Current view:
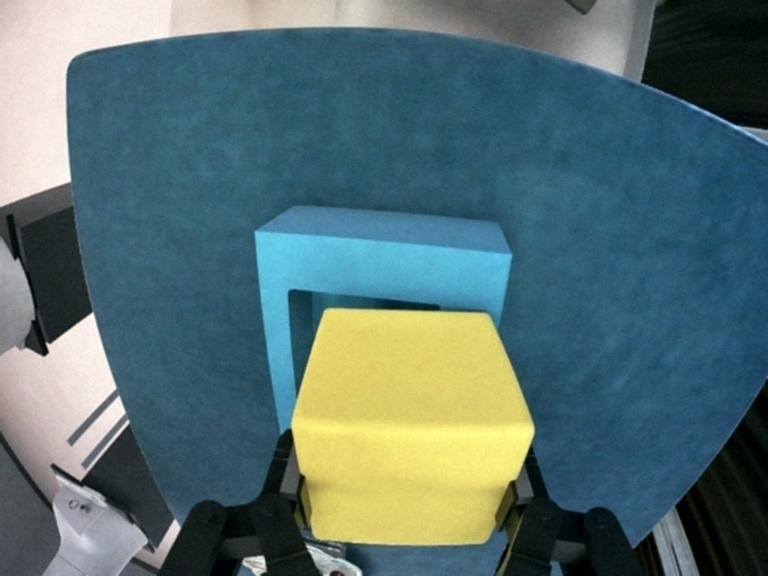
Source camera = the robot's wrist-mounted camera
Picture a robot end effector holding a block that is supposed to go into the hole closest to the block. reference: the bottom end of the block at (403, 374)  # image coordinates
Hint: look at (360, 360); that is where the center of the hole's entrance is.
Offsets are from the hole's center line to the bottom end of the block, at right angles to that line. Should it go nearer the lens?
No

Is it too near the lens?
Yes

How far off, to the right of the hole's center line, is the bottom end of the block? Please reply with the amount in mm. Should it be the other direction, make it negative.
21.5

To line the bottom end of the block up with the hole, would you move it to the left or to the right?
Left

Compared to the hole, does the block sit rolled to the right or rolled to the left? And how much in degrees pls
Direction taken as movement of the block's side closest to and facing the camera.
Left, 1.4°

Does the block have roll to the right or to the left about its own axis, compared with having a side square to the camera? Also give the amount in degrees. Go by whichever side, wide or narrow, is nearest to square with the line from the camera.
Right, 3.2°
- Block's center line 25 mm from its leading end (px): (403, 412)
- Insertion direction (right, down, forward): [0.15, -0.42, 0.89]
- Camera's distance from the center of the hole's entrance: 19.2 cm
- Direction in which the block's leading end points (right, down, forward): [0.03, -0.43, 0.90]
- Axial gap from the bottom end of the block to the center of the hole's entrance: 9.2 mm
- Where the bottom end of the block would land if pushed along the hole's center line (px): (405, 363)
